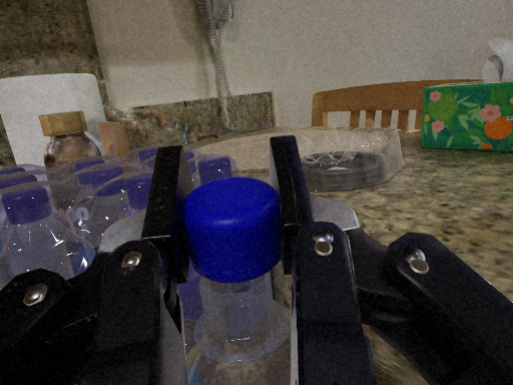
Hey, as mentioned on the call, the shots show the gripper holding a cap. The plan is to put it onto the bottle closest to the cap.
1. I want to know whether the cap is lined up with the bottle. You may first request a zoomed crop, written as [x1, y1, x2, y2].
[170, 140, 370, 340]
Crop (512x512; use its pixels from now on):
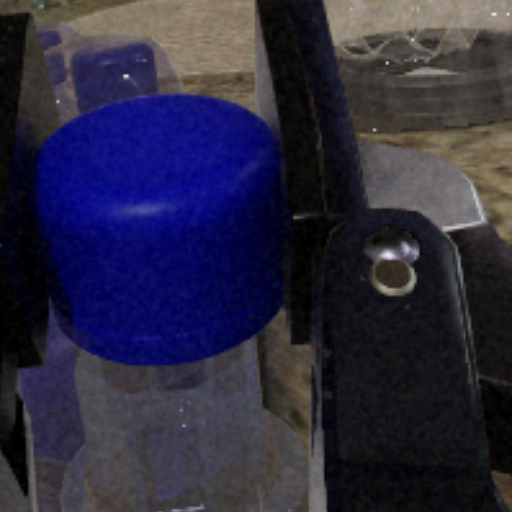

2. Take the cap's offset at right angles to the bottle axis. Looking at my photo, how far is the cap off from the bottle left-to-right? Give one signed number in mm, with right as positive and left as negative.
+2 mm

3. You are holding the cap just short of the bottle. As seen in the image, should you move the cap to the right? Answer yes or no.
No
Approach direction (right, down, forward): [0.10, 0.95, 0.30]
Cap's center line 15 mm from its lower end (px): (156, 180)
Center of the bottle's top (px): (166, 344)
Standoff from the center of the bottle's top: 8 mm
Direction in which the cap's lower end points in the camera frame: [0.09, 0.88, 0.46]
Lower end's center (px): (172, 284)

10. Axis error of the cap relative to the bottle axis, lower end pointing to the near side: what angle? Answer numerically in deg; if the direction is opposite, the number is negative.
-10
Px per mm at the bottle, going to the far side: 4.1
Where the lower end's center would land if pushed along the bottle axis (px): (179, 342)

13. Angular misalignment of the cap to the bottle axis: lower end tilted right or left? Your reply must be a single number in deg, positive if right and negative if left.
1
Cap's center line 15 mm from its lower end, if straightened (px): (157, 170)
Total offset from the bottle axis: 2 mm
